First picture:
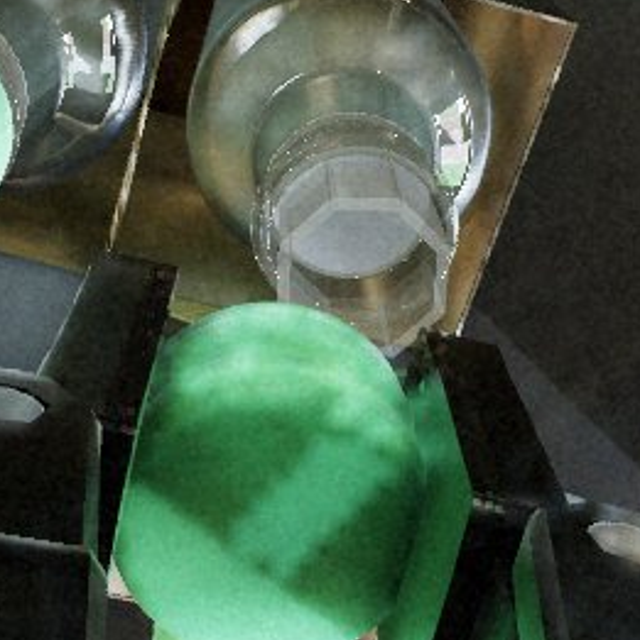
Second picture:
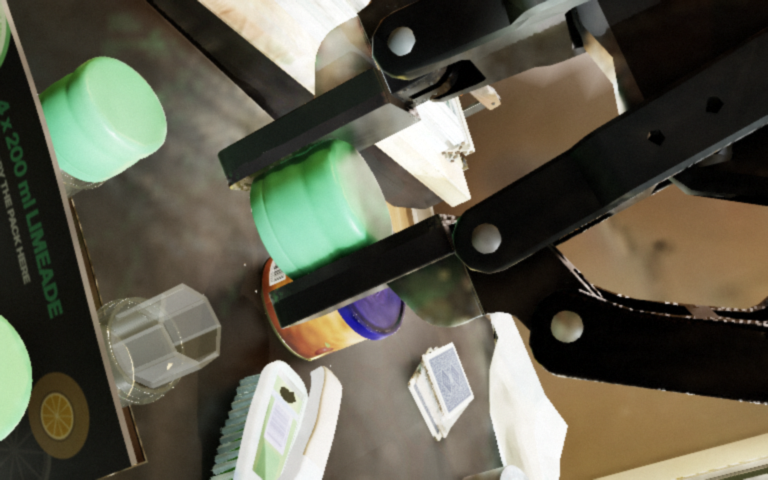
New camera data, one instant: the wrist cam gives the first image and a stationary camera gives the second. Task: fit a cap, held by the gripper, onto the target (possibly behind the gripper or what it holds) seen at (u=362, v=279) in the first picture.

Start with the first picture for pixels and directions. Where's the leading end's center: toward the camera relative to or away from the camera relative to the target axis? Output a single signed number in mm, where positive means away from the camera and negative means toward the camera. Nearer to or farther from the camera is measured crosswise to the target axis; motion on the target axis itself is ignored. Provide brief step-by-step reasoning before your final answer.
The first picture: leading end at (268, 434), target at (362, 279)
The second picture: leading end at (286, 229), target at (191, 325)
Let g be the gap along the axis, d the offset away from the first picture's camera, and s the offset to the right in the first picture
s ≈ -10.3 mm
In the first picture it looks 12.4 mm out along the axis: 0.36 g + 0.93 d + 0.09 s = 12.4
In the second picture it looks 24.7 mm out along the axis: 0.78 g - 0.62 d + 0.11 s = 24.7
Solving: g = 34.0 mm, d = 1.2 mm
Answer: 1.2
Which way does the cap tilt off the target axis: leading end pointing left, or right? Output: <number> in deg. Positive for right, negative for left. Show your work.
Leading end at (268, 434)
10 mm back along its center line: (269, 482)
If it were straight, that would be at (267, 489)
The difference has a component of 1.8 px right
At about 12.13 px/mm, that's 1.8 / 12.13 = 0.1 mm
Its tail end leans asin(0.1 / 10) = 1° that way, so its leading end points left
Answer: -1
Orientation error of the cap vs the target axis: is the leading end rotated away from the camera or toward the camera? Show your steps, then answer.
If it were straight, the cap would be seen about 27° from end-on
It's seen about 23° from end-on
Its tail end leans 27 - 23 = 4° toward the camera, so its leading end points away from the camera
Answer: away
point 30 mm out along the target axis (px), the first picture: (380, 394)
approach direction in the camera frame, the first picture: [-0.01, -0.40, 0.92]
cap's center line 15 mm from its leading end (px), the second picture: (349, 200)
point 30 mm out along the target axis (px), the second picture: (296, 278)
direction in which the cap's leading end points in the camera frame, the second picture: [-0.87, 0.38, 0.30]
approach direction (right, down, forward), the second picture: [-0.85, 0.38, 0.37]
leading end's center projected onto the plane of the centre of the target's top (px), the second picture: (165, 288)
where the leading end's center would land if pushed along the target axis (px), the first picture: (271, 295)
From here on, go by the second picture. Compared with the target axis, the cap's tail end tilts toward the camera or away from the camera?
away
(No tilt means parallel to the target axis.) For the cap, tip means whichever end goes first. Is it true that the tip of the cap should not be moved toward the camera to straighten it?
Yes
